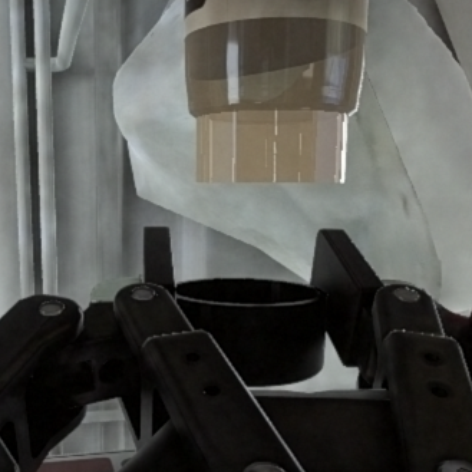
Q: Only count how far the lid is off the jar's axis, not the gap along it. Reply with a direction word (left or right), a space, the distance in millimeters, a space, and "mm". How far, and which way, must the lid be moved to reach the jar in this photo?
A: right 5.4 mm
